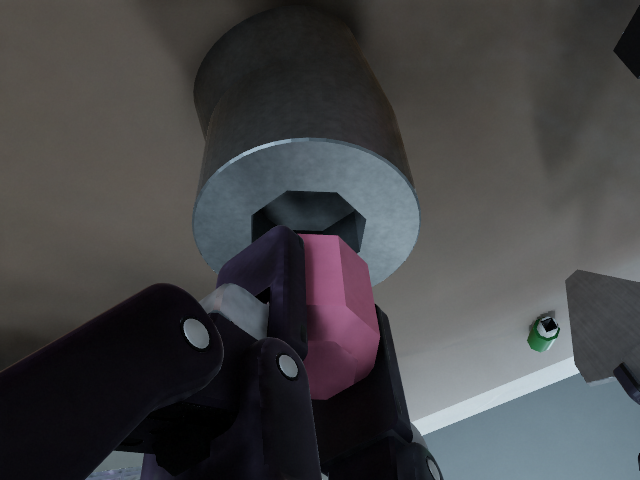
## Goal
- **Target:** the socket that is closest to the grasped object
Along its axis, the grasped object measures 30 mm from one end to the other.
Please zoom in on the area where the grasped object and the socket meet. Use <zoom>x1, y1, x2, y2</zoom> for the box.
<zoom>150, 80, 490, 420</zoom>
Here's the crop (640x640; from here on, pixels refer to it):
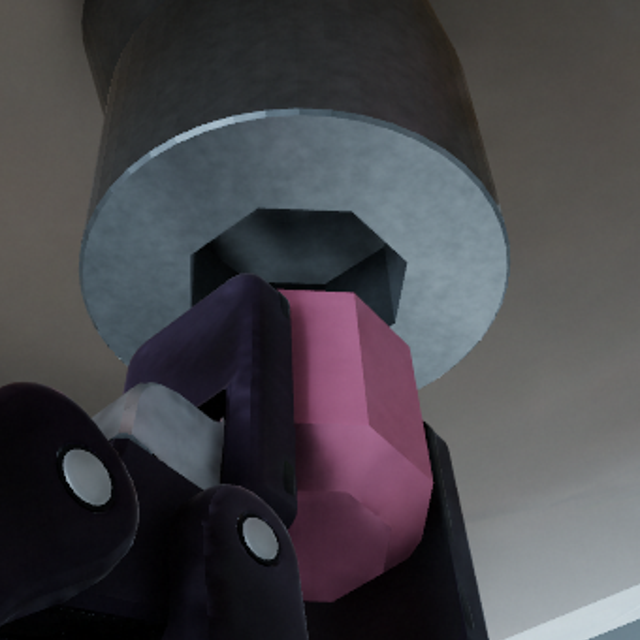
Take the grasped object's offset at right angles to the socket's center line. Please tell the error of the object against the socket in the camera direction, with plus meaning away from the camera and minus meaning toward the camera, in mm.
-3.2 mm
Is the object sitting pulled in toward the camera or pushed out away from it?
Pulled in toward the camera, 3.2 mm.
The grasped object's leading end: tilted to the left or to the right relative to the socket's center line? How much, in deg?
0 degrees
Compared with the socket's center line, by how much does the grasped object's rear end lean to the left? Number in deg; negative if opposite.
0
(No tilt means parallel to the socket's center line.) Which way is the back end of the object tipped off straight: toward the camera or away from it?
The back end is tipped toward the camera.
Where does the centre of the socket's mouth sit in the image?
[296, 290]
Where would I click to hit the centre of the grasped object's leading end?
[300, 374]
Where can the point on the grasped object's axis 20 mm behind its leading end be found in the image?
[304, 482]
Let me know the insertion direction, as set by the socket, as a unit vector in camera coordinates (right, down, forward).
[-0.05, -0.71, 0.70]
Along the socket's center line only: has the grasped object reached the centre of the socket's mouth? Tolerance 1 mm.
no
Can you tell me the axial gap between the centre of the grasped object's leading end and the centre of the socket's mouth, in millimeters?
19.3 mm
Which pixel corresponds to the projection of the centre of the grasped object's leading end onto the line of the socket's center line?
[301, 389]
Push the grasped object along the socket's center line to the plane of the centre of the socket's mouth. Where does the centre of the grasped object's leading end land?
[296, 275]
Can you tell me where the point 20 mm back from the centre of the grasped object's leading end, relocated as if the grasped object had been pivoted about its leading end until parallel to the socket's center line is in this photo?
[306, 501]
